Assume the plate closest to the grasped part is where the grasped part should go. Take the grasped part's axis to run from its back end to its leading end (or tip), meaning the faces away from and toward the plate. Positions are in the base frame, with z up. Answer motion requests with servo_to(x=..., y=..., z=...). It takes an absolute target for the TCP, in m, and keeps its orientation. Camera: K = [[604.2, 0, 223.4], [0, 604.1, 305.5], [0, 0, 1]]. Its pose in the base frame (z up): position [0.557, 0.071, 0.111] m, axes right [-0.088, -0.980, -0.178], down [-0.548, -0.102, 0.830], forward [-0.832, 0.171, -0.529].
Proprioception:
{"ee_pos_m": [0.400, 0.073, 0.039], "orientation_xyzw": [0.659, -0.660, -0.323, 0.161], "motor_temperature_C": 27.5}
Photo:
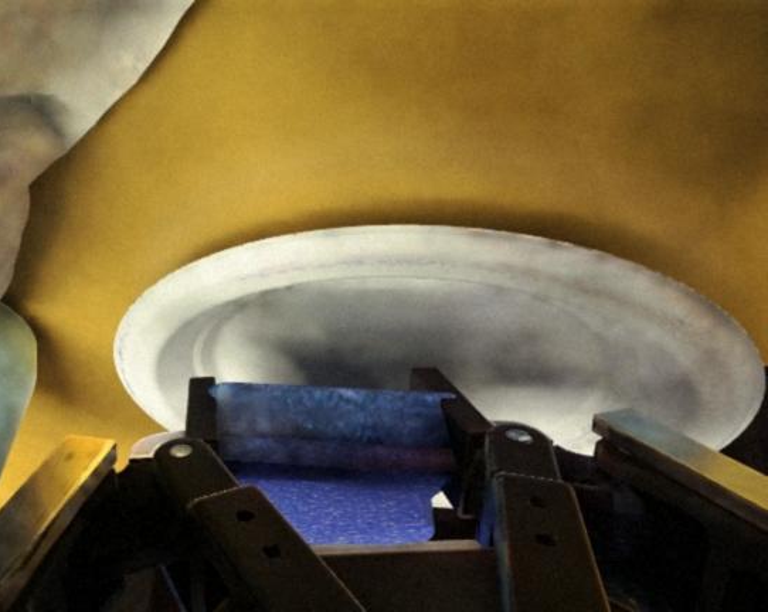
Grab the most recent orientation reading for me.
[0.659, -0.660, -0.323, 0.161]
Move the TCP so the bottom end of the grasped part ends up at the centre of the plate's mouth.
servo_to(x=0.411, y=0.054, z=0.032)
